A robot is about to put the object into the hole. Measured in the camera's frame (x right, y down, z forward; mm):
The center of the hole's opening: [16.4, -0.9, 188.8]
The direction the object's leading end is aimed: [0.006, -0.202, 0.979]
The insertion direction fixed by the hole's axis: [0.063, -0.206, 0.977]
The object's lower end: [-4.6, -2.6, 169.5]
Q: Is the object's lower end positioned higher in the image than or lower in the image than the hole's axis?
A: Higher
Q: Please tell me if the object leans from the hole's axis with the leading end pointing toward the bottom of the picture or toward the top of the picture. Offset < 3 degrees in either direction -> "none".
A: none
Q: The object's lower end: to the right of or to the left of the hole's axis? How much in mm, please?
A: Left, 19.8 mm
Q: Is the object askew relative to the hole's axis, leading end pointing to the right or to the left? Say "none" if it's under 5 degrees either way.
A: none
